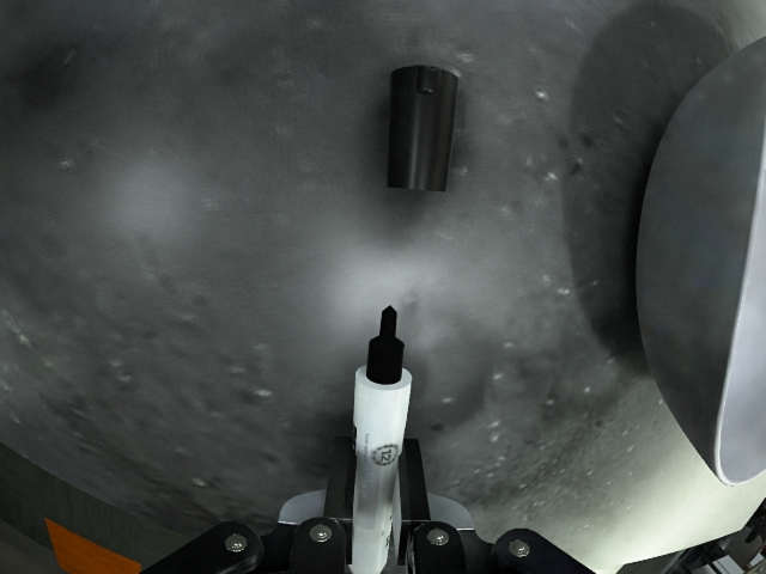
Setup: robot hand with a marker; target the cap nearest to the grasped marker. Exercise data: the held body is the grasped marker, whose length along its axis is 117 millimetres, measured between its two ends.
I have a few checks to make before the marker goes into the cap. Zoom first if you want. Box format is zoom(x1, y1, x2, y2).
zoom(210, 100, 520, 410)
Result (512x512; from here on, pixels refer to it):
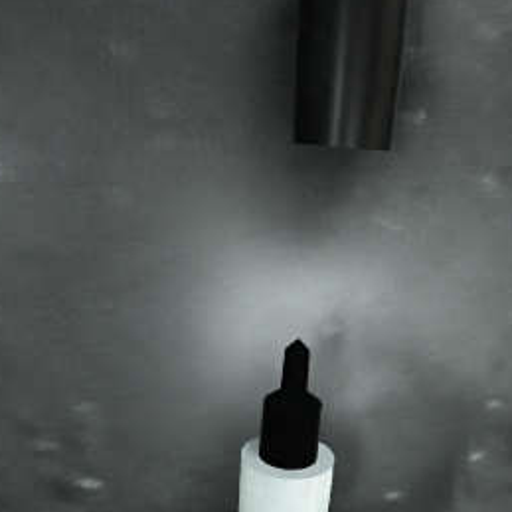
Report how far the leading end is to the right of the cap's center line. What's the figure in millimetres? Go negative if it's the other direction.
-4.3
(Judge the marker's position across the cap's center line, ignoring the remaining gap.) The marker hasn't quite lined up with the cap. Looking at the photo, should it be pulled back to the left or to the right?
It should be pulled back to the right.
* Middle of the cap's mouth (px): x=341, y=147
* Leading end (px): x=298, y=337
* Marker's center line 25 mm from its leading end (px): x=286, y=475
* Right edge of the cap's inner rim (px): x=374, y=150
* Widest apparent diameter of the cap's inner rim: 65 px
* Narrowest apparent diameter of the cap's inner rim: 0 px
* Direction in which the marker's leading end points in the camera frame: [0.08, -0.96, -0.27]
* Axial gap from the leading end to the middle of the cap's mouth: 29.9 mm
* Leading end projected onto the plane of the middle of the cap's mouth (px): x=313, y=144
